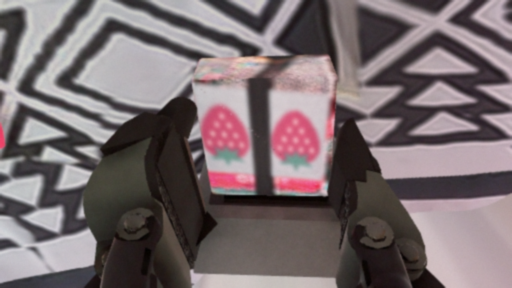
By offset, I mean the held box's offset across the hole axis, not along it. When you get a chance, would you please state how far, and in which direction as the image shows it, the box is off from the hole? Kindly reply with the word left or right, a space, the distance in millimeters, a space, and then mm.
left 4.1 mm
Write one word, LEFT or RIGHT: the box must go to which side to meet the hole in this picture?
RIGHT
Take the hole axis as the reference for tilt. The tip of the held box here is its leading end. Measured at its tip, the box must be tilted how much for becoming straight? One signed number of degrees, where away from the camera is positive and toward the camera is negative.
-8.3°
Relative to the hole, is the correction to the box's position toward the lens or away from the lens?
Away from the lens
